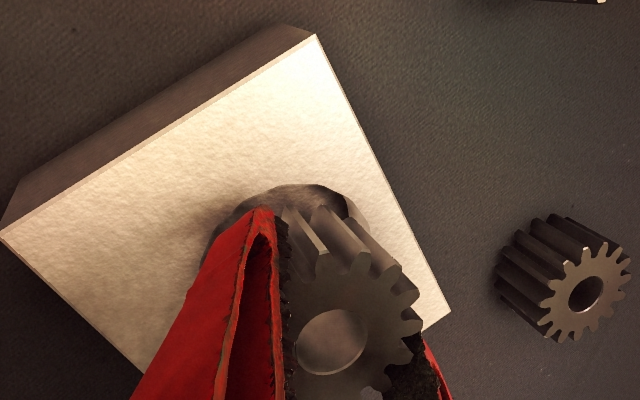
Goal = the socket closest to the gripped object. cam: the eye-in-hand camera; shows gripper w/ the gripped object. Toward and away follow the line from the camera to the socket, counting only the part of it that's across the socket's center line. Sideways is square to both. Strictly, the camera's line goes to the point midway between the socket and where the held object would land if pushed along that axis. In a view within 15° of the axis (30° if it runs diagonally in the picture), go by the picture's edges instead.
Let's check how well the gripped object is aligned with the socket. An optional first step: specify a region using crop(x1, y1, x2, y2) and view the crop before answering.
crop(140, 100, 430, 390)
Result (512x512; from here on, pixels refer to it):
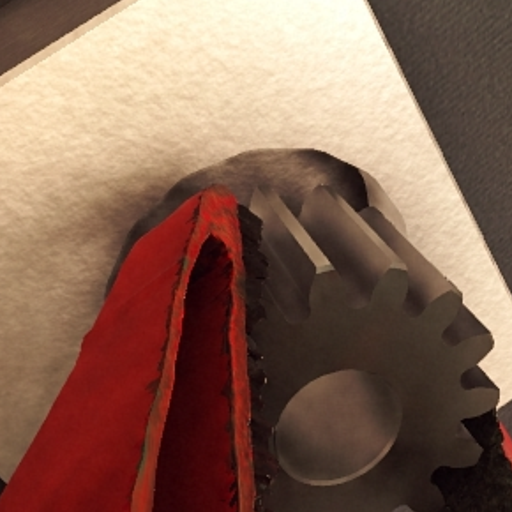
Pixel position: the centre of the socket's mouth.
[266, 296]
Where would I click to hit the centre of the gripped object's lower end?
[277, 322]
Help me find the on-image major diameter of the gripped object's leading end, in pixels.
302
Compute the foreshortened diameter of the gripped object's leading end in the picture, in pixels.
250
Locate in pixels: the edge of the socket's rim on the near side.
[194, 171]
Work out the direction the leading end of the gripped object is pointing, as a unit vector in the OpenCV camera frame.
[-0.32, -0.34, 0.88]
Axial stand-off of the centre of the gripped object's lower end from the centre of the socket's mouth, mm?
3 mm
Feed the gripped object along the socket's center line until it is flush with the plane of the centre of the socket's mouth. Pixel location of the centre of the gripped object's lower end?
[272, 313]
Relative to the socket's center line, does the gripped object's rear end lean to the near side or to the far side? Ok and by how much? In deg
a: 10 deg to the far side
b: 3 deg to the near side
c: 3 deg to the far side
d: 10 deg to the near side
b
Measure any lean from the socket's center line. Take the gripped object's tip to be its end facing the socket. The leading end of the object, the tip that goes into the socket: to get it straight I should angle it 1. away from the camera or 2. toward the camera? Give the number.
2
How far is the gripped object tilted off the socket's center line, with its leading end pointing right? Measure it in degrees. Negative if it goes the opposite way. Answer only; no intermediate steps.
0
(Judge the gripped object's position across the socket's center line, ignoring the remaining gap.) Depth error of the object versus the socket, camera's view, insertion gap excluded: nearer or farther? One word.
farther
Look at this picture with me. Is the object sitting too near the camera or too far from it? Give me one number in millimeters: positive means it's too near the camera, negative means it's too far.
-3 mm
